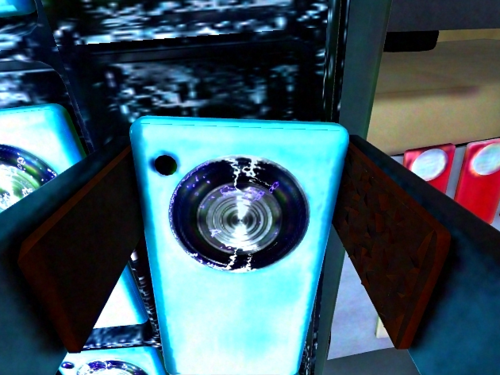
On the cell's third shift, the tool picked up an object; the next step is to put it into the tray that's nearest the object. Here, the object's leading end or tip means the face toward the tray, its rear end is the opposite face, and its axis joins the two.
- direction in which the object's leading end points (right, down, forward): [-0.02, -0.48, 0.88]
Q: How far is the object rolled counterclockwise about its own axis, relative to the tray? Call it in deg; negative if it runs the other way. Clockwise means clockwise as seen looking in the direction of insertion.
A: -6
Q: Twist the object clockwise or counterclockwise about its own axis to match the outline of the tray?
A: counterclockwise
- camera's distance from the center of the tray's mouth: 11.2 cm
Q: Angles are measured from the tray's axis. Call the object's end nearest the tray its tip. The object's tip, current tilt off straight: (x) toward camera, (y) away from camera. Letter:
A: y
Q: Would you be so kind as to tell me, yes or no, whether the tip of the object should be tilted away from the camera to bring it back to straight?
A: No
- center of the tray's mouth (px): (219, 232)
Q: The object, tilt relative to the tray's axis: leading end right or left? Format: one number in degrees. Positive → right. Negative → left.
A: 1
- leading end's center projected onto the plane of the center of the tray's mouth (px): (236, 243)
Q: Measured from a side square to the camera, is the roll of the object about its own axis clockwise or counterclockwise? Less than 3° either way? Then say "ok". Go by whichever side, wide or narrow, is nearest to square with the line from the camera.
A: ok
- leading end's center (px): (236, 270)
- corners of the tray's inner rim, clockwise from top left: (65, 55), (320, 36), (304, 329), (163, 340)
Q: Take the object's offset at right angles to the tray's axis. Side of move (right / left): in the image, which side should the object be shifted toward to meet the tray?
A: Left
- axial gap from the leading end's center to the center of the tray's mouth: 13.8 mm
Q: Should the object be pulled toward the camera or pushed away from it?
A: pulled
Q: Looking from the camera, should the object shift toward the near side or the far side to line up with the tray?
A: Near side
